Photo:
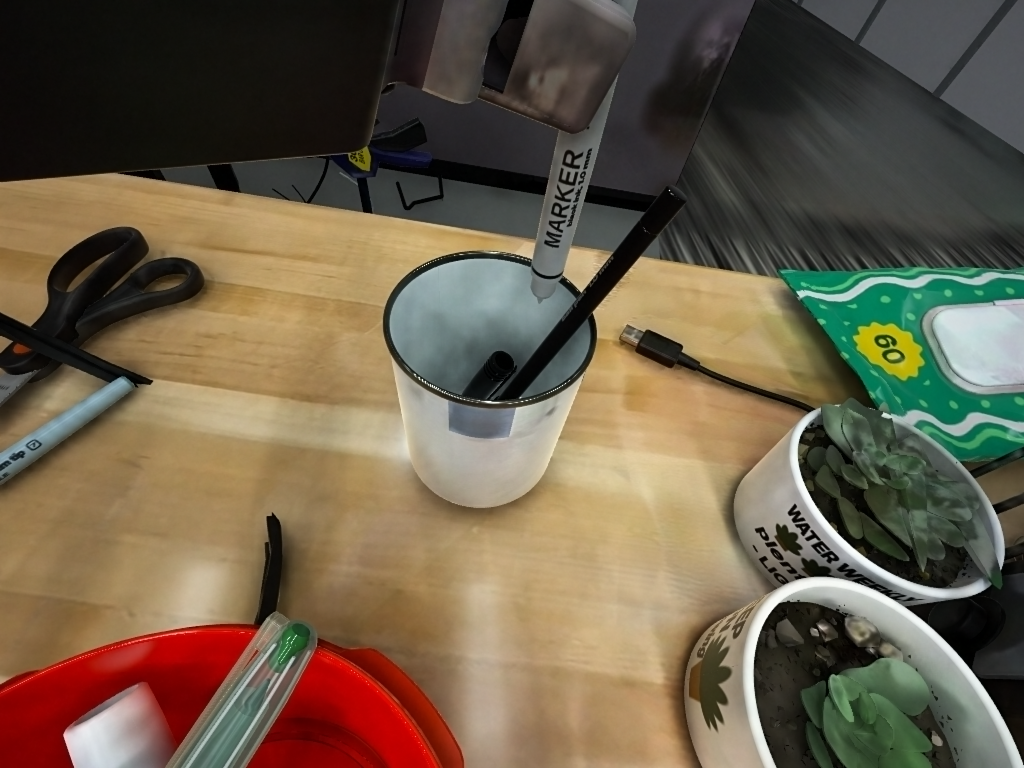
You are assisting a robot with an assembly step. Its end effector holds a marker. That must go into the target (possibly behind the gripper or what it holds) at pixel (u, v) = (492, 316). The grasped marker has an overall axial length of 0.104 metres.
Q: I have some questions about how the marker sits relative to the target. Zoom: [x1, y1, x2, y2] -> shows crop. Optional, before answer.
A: [260, 130, 790, 660]
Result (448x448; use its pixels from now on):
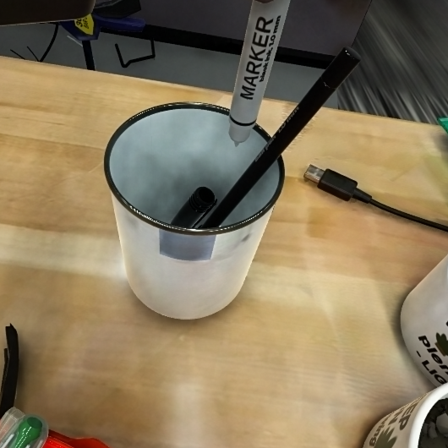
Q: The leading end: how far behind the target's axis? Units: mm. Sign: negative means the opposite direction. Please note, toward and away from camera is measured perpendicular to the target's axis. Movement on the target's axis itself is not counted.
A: 7.3
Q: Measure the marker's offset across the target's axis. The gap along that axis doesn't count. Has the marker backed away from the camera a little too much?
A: Yes
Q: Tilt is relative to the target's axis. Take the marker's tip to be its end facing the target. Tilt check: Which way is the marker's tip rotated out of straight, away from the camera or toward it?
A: The tip is rotated 5° away from the camera.
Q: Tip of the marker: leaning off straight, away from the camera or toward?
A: Away
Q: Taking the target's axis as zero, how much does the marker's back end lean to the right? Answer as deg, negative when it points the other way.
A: 1
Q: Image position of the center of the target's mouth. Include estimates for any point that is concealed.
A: (196, 157)
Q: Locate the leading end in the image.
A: (236, 146)
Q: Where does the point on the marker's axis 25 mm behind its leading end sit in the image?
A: (247, 99)
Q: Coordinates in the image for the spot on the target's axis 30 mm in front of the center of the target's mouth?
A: (202, 96)
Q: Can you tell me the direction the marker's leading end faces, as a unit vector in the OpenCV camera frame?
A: [-0.11, 0.51, 0.85]
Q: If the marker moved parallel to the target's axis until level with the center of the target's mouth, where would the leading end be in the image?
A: (235, 151)
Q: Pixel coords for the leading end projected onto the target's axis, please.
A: (197, 152)
